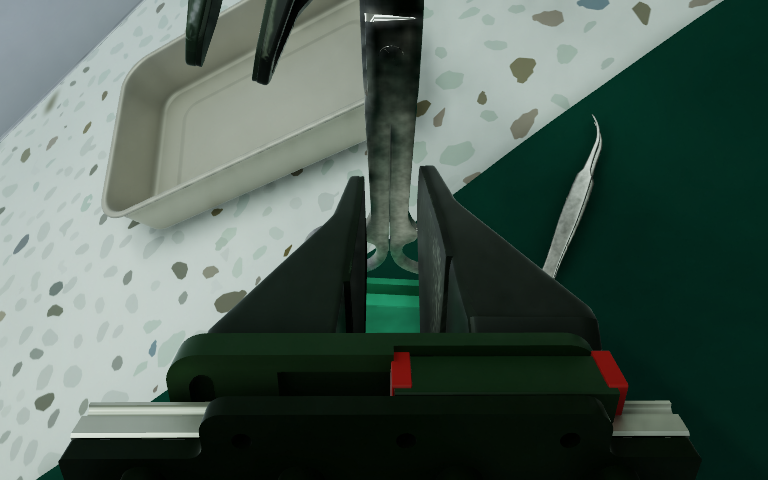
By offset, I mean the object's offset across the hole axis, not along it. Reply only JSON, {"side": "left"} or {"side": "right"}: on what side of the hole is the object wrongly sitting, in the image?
{"side": "left"}

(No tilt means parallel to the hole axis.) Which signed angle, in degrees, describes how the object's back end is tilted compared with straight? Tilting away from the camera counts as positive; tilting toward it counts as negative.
-11.1°

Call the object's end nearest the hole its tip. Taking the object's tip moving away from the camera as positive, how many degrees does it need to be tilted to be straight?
-11.1°

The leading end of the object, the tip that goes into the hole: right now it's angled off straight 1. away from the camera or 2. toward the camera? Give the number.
1

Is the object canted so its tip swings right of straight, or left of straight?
Right

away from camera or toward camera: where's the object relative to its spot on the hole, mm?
away from camera, 1 mm

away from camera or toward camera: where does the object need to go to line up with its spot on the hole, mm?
toward camera, 1 mm

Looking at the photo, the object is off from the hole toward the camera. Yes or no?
No
